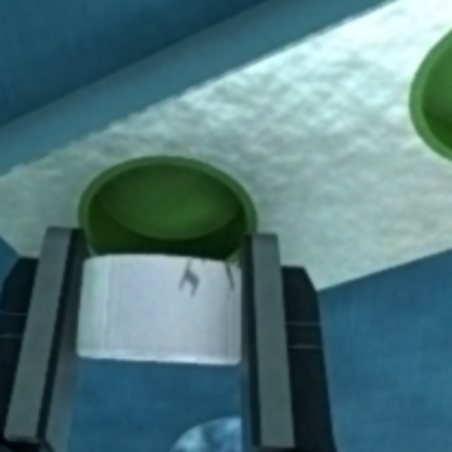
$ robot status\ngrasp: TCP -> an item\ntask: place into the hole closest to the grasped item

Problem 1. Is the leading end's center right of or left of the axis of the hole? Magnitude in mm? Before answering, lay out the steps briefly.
Leading end at (162, 266), hole at (167, 223)
Gap along the axis ≈ 11.1 mm
Pushed straight in, it lands at (166, 224)
Its miss has a component of 0.5 px left
Scale that way ≈ 4.59 px/mm
Offset = 0.5 / 4.59 = 0.1 mm
Final answer: 0.1 mm left
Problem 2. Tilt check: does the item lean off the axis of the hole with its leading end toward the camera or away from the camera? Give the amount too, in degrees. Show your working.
If it were straight, the item would be seen about 52° from end-on
It's seen about 83° from end-on
Its back end leans 83 - 52 = 31° away from the camera, so its leading end points toward the camera
Final answer: 31 degrees toward
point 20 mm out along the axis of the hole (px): (160, 302)
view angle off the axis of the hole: 48 degrees
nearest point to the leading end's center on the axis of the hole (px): (163, 264)
